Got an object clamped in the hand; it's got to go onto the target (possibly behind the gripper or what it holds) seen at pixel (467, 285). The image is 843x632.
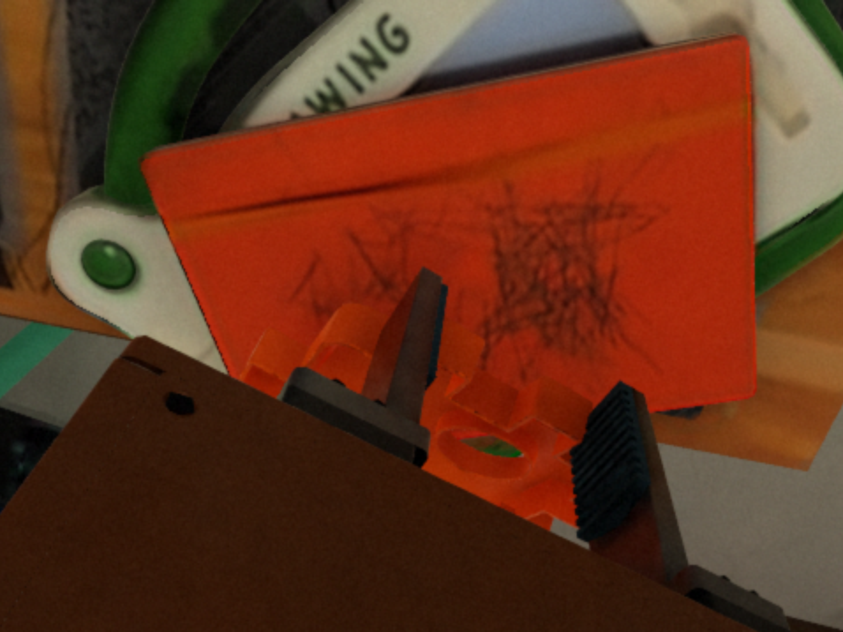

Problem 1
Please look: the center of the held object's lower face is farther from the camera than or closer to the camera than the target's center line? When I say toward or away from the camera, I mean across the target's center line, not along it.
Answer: Farther
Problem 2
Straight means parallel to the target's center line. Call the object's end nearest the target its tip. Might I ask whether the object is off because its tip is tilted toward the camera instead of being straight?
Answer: Yes
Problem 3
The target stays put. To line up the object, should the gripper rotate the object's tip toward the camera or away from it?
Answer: Rotate the tip 30° away from the camera.
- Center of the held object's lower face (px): x=435, y=424
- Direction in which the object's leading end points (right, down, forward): [0.28, -0.84, 0.47]
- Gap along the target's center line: 55.1 mm
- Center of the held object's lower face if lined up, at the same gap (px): x=459, y=352
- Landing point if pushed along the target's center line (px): x=446, y=350
